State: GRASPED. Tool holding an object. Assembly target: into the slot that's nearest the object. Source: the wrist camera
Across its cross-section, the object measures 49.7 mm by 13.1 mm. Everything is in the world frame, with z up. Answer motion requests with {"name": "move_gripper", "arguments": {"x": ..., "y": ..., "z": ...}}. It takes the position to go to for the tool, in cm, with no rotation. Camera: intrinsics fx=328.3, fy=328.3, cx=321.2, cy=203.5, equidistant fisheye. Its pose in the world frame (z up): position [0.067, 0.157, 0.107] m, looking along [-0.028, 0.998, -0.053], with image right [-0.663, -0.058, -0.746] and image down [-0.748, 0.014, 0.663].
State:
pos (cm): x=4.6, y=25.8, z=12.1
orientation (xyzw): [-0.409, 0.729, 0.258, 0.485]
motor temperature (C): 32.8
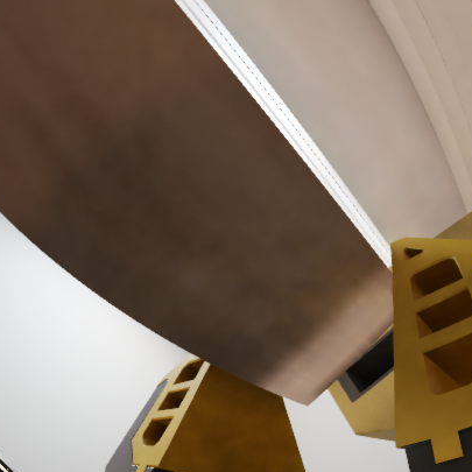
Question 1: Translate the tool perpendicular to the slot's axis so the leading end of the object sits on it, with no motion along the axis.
{"name": "move_gripper", "arguments": {"x": 5.1, "y": 26.6, "z": 11.3}}
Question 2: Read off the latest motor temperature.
32.8 C
